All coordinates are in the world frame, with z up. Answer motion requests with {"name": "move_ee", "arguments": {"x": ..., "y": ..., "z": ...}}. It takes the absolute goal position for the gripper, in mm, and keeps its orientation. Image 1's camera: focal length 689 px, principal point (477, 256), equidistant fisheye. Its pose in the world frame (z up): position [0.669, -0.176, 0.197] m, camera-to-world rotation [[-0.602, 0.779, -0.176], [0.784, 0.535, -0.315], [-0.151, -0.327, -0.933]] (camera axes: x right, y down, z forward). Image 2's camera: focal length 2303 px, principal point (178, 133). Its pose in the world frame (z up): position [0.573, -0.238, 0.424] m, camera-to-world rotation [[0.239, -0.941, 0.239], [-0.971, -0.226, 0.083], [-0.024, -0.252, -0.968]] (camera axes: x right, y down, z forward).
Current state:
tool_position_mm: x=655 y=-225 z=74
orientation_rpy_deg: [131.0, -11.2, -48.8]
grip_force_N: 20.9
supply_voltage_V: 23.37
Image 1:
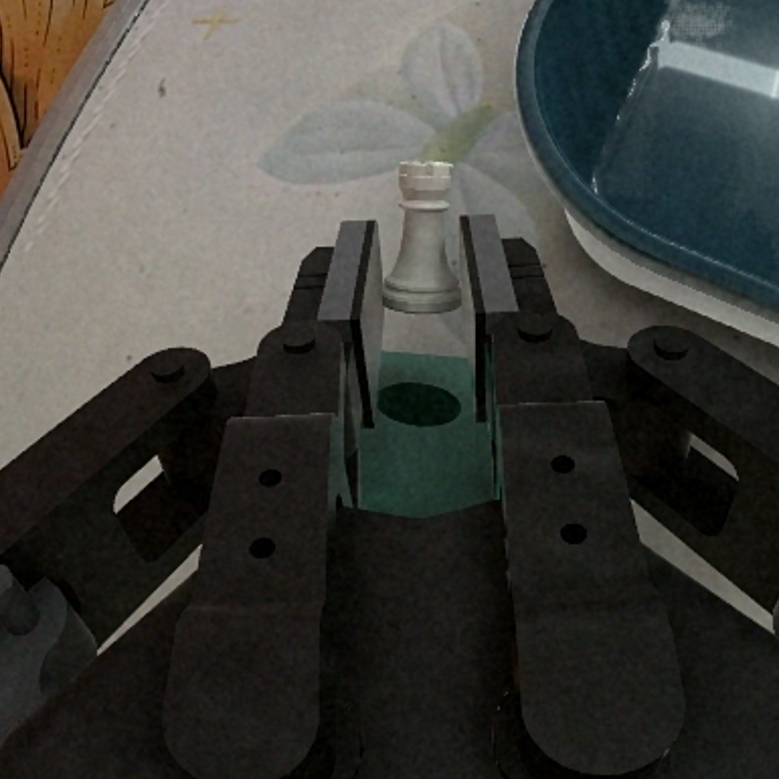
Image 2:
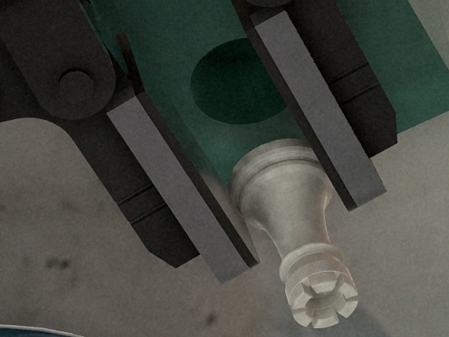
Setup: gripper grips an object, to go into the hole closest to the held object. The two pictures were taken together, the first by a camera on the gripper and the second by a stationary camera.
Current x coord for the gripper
655

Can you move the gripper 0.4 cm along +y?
{"name": "move_ee", "arguments": {"x": 655, "y": -221, "z": 74}}

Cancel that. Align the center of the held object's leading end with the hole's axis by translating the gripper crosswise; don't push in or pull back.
{"name": "move_ee", "arguments": {"x": 655, "y": -222, "z": 75}}
